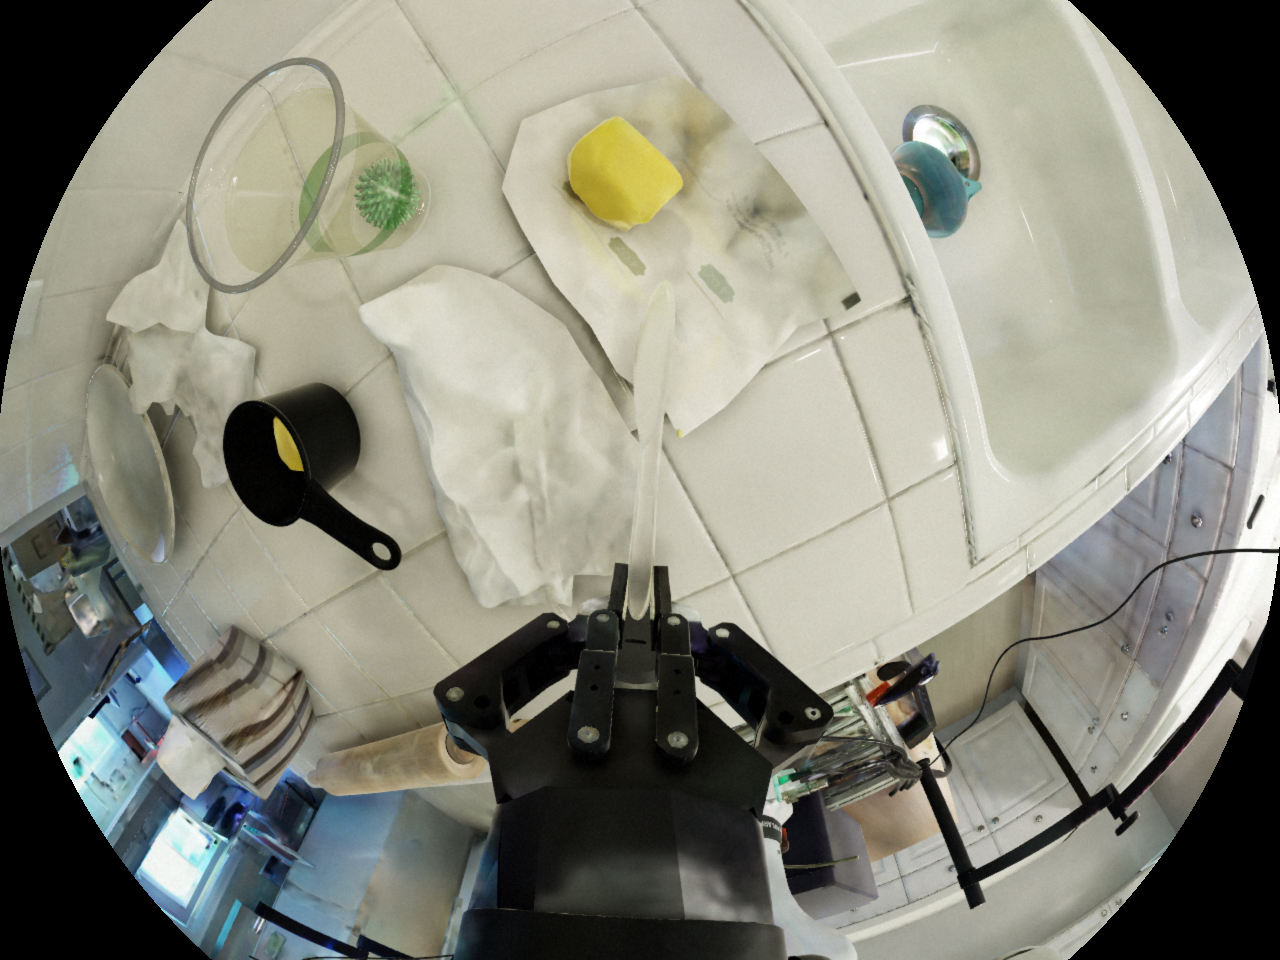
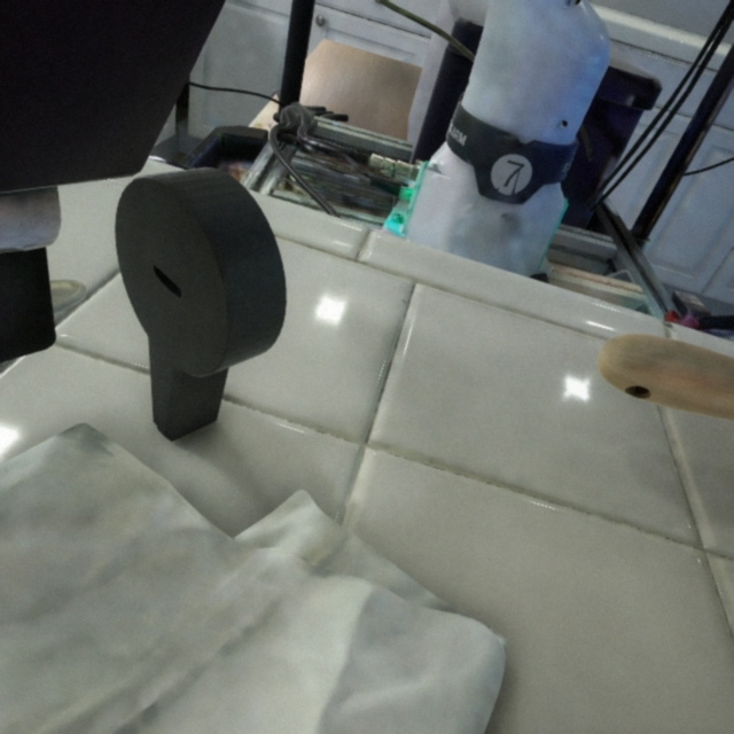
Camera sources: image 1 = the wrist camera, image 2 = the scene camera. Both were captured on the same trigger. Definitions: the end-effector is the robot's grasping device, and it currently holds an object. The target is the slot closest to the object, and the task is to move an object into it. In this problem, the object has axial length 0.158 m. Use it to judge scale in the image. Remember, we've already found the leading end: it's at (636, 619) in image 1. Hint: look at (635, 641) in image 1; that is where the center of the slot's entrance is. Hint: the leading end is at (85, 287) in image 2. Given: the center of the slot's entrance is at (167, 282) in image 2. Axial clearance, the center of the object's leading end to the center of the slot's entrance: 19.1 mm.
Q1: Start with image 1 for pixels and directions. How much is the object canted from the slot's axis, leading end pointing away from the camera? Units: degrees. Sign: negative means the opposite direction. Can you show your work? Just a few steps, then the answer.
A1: Leading end at (636, 619)
50 mm back along its center line: (643, 531)
If it were straight, that would be at (642, 532)
The difference has a component of 1.3 px away from the camera
At about 1.08 px/mm, that's 1.3 / 1.08 = 1.2 mm
Its back end leans asin(1.2 / 50) = 1° that way, so its leading end points toward the camera
Final answer: -1
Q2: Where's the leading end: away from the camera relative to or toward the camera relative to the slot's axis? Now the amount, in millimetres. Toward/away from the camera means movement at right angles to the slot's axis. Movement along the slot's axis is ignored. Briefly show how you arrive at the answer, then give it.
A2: Image 1: leading end at (636, 619), slot at (635, 641)
Image 2: leading end at (85, 287), slot at (167, 282)
Let g be the gap along the axis, d the offset away from image 1's camera, and s the offset to the right in image 1
s ≈ -0.1 mm
In image 1 it looks 11.2 mm out along the axis: 0.73 g + 0.68 d = 11.2
In image 2 it looks -3.1 mm across the axis (down is positive): 0.79 d - 0.62 s = -3.1
Solving: g = 19.1 mm, d = -4.0 mm
Final answer: Toward, 4.0 mm
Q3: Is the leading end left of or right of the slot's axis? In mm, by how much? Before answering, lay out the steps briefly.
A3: Leading end at (636, 619), slot at (635, 641)
Gap along the axis ≈ 19.1 mm
Pushed straight in, it lands at (634, 646)
Its miss has a component of 0.2 px left
Scale that way ≈ 1.89 px/mm
Offset = 0.2 / 1.89 = 0.1 mm
Final answer: Left, 0.1 mm
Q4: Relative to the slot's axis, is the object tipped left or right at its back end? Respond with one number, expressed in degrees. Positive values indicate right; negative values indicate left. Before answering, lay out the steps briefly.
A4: Leading end at (636, 619)
50 mm back along its center line: (643, 531)
If it were straight, that would be at (642, 532)
The difference has a component of 1.4 px right
At about 2.24 px/mm, that's 1.4 / 2.24 = 0.6 mm
Its back end leans asin(0.6 / 50) = 1° that way, so its leading end points left
Final answer: 1
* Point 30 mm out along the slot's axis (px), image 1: (638, 597)
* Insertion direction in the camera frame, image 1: [-0.05, 0.93, 0.38]
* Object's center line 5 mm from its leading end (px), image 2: (60, 294)
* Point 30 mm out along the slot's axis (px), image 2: (32, 317)
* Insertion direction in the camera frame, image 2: [0.67, -0.33, 0.66]
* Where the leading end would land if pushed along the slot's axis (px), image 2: (167, 267)
